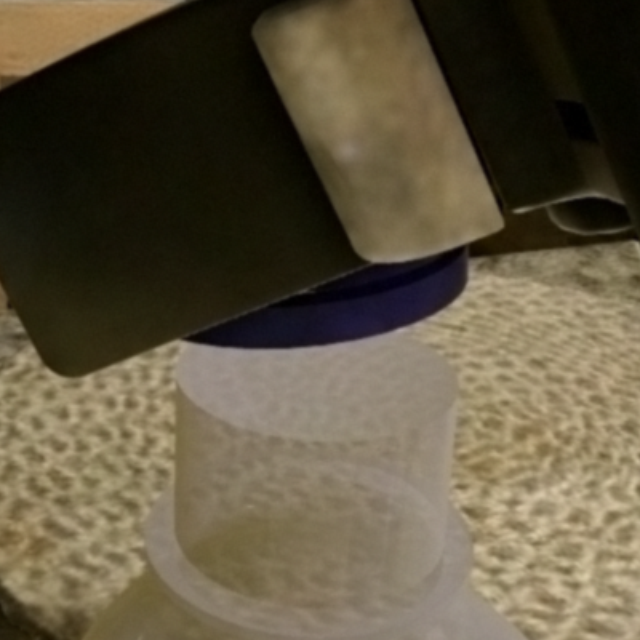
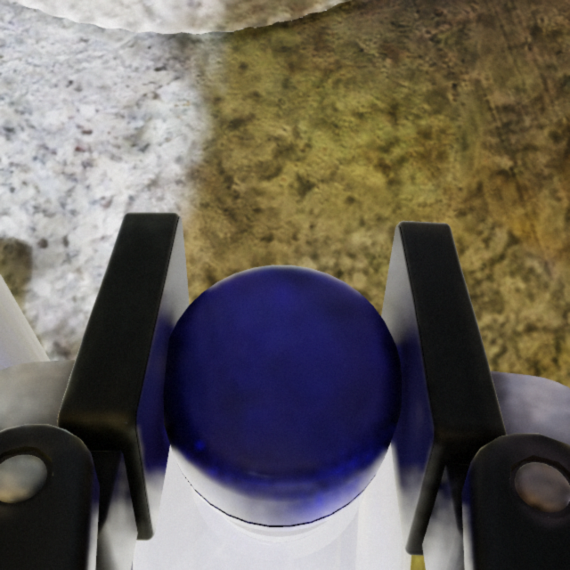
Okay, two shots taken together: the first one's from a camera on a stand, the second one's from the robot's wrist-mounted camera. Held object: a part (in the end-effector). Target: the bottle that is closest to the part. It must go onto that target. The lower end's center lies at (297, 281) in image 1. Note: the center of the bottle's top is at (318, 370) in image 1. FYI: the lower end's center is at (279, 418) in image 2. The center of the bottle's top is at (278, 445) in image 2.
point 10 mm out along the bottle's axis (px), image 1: (326, 269)
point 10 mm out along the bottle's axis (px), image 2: (279, 434)
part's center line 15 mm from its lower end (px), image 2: (280, 379)
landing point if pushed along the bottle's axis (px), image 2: (279, 429)
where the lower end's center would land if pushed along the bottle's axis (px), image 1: (291, 366)

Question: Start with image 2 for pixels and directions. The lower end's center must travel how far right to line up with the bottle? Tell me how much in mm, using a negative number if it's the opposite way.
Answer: -0.1

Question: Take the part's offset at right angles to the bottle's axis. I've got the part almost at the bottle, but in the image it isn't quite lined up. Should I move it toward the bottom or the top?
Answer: bottom

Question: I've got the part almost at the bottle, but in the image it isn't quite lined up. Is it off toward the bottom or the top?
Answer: top

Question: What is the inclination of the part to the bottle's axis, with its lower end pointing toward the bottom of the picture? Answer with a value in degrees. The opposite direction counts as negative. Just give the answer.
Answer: 8

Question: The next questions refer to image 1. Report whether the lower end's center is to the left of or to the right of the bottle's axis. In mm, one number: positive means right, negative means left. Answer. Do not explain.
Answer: -2.5
